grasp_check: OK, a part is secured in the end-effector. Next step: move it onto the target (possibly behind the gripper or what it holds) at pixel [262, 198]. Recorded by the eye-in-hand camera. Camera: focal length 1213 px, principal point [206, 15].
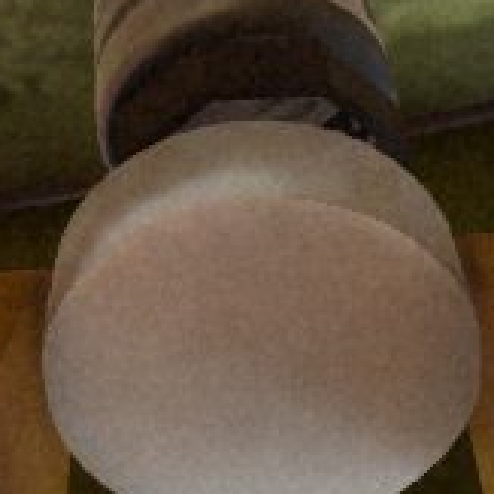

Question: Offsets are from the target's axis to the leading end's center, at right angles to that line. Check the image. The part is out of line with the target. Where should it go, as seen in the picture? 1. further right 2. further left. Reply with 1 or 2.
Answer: 1
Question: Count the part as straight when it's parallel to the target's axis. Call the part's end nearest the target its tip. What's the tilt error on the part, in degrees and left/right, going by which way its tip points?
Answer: 3° right
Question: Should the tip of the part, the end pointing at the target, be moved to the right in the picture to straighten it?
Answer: No
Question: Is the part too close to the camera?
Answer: Yes.
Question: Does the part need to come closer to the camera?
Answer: No.
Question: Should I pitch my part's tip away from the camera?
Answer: No.
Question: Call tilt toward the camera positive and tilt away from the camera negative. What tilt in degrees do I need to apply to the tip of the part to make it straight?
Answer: +8°
